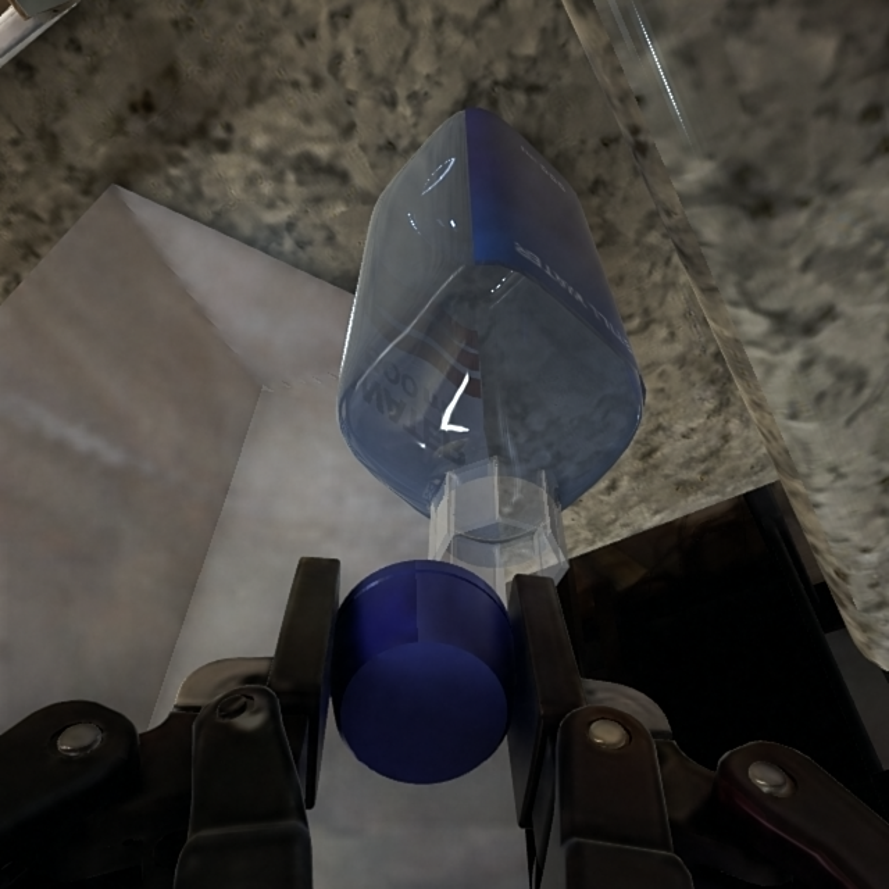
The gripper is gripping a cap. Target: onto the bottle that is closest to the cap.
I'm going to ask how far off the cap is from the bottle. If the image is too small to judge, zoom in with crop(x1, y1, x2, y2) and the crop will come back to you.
crop(200, 349, 740, 889)
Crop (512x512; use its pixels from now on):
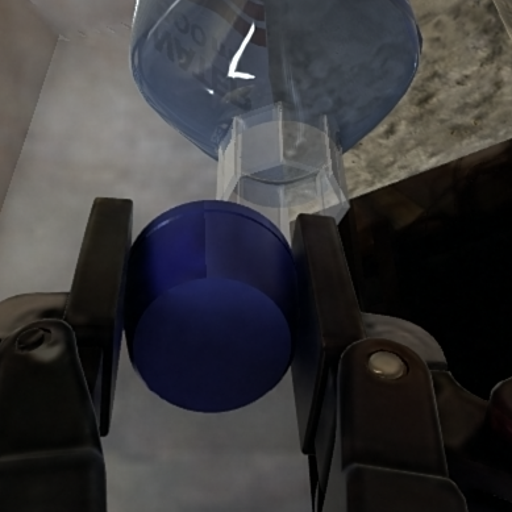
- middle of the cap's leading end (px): (210, 275)
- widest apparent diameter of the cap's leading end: 171 px
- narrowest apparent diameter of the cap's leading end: 150 px
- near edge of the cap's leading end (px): (207, 197)
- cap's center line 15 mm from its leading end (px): (211, 323)
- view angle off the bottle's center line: 46.9°
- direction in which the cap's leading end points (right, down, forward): [-0.04, -0.30, 0.95]
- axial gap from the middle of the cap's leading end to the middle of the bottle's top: 14.5 mm
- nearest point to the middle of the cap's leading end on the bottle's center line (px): (285, 265)
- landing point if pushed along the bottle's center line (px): (213, 216)

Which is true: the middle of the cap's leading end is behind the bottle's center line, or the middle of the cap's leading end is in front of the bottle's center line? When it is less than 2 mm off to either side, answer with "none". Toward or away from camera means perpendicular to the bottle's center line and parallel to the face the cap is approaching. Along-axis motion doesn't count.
behind

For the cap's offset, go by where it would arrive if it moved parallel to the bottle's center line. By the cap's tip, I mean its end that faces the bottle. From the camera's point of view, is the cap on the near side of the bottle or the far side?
The far side.

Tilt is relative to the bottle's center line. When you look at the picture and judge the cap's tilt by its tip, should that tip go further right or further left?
The tip should go further right.

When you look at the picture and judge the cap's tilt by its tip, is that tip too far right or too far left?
The tip is too far left.

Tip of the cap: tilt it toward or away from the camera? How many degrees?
Toward, 20.6°
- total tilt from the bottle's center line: 20.9°
